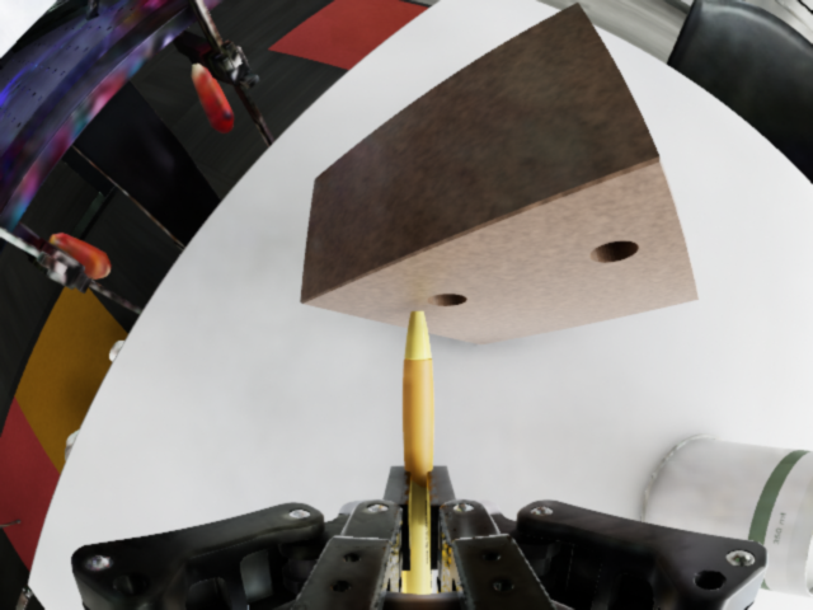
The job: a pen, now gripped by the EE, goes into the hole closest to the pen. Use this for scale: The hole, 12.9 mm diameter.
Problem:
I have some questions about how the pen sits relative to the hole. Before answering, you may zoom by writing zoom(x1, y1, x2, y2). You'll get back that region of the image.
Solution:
zoom(320, 270, 480, 430)
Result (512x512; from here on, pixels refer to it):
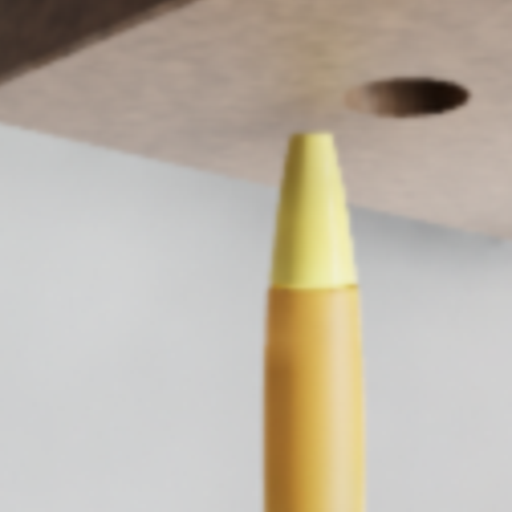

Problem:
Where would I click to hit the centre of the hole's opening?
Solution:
(405, 98)

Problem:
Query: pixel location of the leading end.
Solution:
(310, 133)

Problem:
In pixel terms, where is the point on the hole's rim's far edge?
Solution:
(403, 117)

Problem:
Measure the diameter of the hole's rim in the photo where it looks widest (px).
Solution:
129 px

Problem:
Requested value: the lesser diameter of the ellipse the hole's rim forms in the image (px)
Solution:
39 px

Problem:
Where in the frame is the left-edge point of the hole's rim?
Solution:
(340, 100)

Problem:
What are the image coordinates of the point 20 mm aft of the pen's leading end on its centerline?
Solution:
(312, 327)

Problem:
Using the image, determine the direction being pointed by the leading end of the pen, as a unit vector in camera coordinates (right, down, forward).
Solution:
[-0.01, -1.00, 0.05]

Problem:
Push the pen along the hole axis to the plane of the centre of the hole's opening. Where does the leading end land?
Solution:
(310, 111)

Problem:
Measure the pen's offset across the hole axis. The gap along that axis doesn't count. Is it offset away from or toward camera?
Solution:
Away

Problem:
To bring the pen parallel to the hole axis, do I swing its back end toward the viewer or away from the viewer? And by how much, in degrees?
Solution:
toward, 14 deg

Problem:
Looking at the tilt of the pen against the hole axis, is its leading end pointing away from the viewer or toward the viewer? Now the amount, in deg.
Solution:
toward, 14 deg
